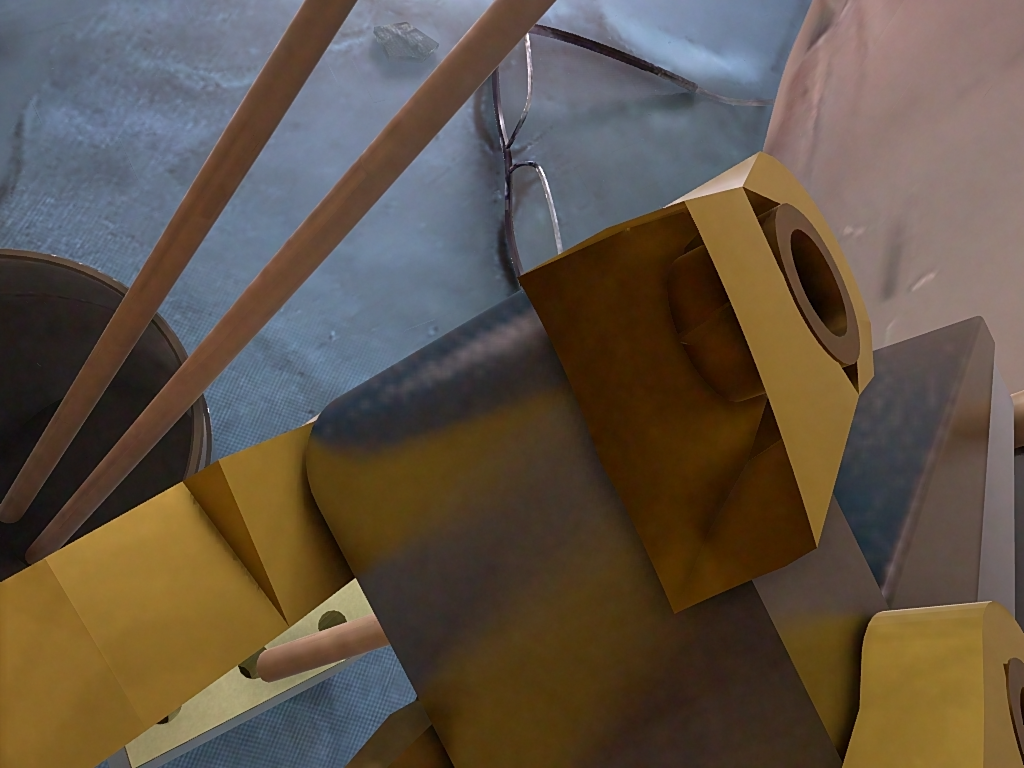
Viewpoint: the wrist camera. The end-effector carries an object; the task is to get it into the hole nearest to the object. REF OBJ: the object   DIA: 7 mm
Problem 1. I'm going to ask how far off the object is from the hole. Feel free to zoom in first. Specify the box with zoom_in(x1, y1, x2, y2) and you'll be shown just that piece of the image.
zoom_in(190, 600, 350, 760)
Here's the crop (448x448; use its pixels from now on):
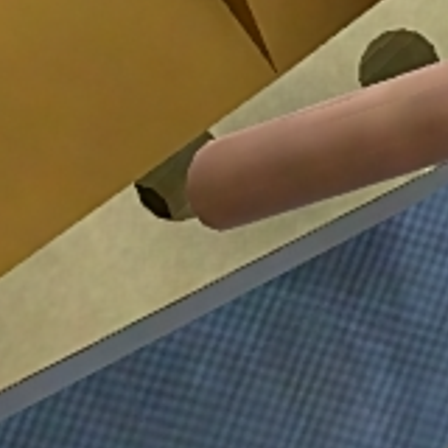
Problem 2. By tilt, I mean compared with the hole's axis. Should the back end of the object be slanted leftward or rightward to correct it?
It should be slanted leftward.
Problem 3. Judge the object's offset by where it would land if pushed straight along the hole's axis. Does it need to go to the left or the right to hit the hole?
left
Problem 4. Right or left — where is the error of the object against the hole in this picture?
Right
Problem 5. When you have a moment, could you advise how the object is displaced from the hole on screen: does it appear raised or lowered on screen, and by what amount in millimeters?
Lowered, 3.0 mm
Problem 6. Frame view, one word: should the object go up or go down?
up
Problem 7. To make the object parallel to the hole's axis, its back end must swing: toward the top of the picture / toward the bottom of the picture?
Down
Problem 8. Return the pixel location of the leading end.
[218, 185]
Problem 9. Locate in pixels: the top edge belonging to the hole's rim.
[192, 126]
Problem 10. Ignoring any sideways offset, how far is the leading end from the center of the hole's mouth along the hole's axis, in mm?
9.9 mm
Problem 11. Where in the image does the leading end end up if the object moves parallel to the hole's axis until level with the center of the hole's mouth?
[189, 212]
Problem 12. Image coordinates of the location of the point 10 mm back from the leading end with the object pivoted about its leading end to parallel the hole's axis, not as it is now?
[249, 156]
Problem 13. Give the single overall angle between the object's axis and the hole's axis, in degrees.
26
